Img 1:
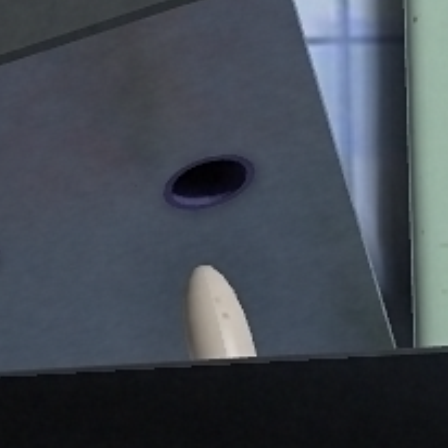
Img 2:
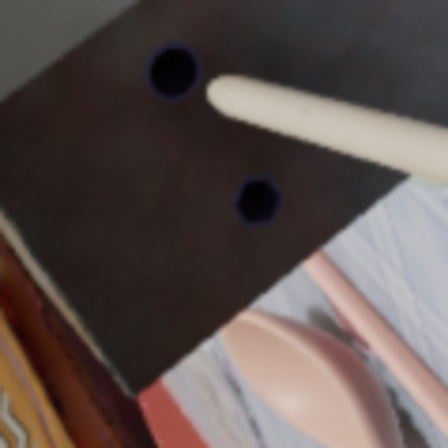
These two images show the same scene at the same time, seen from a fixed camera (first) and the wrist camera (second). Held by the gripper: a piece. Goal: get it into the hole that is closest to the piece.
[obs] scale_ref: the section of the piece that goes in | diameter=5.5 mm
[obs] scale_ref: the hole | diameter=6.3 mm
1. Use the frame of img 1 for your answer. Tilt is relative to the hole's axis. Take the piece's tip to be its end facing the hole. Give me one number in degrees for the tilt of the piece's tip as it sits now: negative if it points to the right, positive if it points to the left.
-4°
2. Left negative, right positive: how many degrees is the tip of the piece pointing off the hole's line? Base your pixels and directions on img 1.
4°
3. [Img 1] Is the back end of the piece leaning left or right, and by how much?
Left, 4°
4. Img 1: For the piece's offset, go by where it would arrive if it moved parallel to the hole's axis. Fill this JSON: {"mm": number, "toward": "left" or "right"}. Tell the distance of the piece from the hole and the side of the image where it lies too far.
{"mm": 2.8, "toward": "left"}
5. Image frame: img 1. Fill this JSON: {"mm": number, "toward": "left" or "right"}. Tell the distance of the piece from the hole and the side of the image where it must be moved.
{"mm": 2.8, "toward": "right"}
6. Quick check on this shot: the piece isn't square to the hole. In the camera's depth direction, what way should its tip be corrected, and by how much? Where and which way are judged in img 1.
Away from the camera, 12°
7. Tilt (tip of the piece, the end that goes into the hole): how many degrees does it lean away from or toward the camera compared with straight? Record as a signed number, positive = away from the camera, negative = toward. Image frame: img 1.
-12°
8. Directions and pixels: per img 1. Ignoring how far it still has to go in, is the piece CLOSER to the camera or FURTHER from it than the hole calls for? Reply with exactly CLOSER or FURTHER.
FURTHER
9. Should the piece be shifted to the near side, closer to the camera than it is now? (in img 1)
Yes
